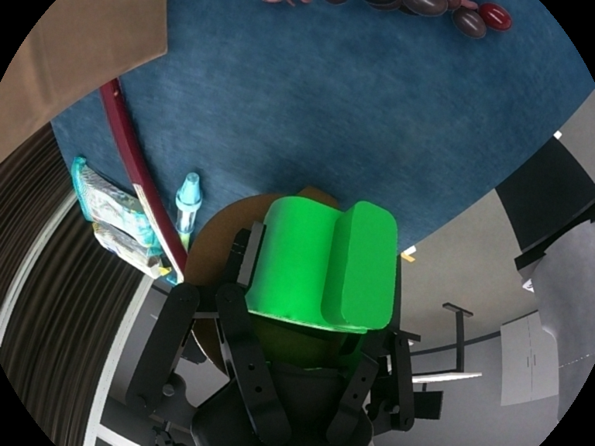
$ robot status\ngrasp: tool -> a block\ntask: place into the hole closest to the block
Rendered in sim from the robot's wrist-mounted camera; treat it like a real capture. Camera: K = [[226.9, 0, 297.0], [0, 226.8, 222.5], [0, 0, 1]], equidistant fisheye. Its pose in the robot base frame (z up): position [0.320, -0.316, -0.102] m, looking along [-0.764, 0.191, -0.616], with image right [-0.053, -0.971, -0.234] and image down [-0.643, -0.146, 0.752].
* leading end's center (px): [298, 274]
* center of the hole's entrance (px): [301, 285]
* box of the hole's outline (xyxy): [241, 229, 345, 342]
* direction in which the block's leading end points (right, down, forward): [-0.33, 0.37, 0.87]
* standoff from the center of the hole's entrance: 7.4 mm
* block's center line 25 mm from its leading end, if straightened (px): [317, 259]
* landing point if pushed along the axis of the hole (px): [294, 277]
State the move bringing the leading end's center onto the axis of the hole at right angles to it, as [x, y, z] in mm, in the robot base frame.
[-2.9, -5.4, 3.0]
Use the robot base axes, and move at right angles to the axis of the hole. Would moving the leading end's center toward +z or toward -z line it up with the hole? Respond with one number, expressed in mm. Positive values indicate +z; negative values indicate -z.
+3.0
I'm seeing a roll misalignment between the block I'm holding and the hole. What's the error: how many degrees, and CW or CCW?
6° CCW
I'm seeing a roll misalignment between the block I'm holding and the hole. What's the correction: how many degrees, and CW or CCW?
6° CW
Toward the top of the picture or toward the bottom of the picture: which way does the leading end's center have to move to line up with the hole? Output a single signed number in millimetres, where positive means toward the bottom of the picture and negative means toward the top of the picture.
+4.5
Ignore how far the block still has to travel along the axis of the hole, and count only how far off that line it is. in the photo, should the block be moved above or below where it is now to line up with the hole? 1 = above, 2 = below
2
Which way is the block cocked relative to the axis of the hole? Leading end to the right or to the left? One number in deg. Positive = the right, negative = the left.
+5
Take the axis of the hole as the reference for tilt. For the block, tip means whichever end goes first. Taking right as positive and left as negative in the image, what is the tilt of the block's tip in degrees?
5°
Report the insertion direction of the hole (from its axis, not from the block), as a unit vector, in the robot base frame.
[-0.88, 0.47, 0.00]
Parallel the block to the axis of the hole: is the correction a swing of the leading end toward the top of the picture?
no
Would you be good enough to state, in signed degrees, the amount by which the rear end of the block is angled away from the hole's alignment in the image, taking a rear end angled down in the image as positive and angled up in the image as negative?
+10°
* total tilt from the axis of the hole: 11 degrees
